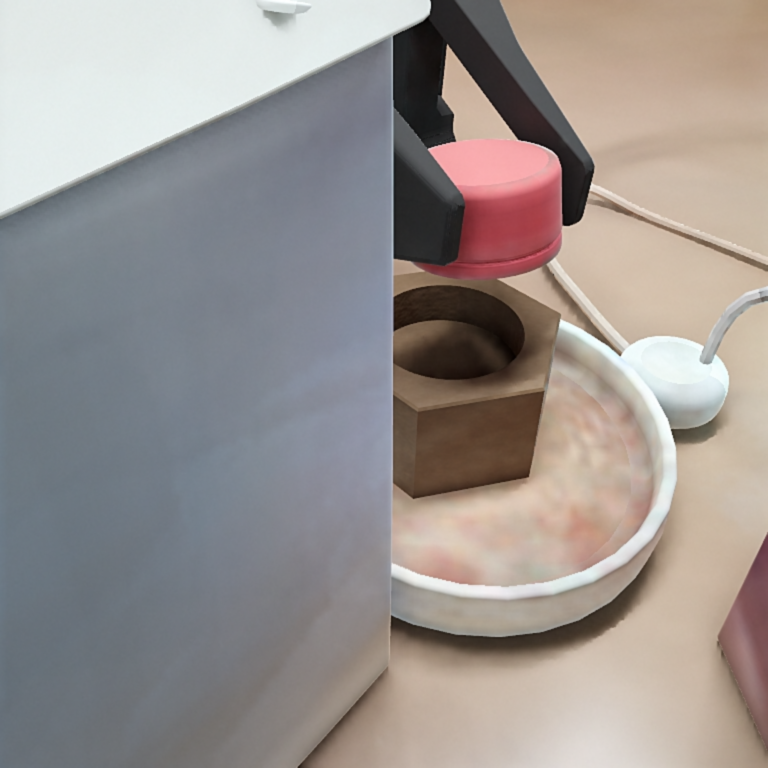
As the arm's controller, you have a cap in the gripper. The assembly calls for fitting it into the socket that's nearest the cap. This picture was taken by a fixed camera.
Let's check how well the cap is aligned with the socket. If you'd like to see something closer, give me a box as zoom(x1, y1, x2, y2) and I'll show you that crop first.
zoom(220, 40, 600, 420)
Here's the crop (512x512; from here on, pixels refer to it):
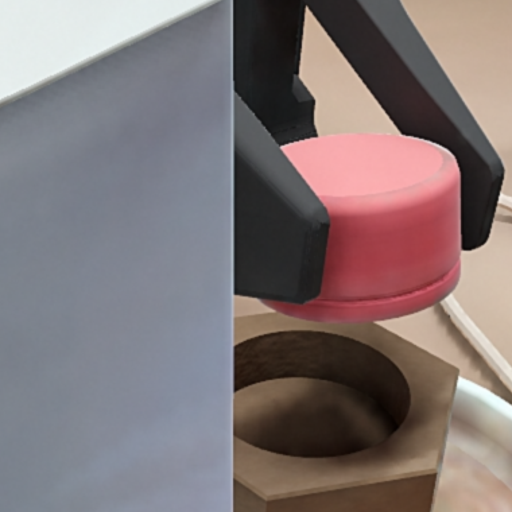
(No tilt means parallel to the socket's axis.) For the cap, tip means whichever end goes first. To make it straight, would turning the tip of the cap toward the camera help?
No
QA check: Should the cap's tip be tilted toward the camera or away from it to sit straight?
The tip should be tilted 7.6° away from the camera.
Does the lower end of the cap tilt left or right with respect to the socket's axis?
right
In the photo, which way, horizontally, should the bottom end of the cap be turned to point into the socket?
Left
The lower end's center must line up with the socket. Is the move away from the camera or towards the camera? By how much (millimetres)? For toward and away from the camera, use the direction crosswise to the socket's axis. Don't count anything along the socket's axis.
3 mm away
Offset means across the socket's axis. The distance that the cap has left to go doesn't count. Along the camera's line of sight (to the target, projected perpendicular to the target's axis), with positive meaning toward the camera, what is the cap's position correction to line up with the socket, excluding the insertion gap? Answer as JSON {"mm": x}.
{"mm": -3}
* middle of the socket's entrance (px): [307, 389]
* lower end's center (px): [353, 277]
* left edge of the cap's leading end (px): [249, 279]
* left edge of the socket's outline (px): [204, 381]
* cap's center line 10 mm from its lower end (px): [352, 215]
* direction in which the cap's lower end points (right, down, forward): [0.08, 0.83, 0.55]
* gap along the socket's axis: 25 mm
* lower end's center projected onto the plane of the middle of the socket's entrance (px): [340, 405]
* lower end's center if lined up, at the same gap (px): [316, 262]
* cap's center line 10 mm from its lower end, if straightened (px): [359, 219]
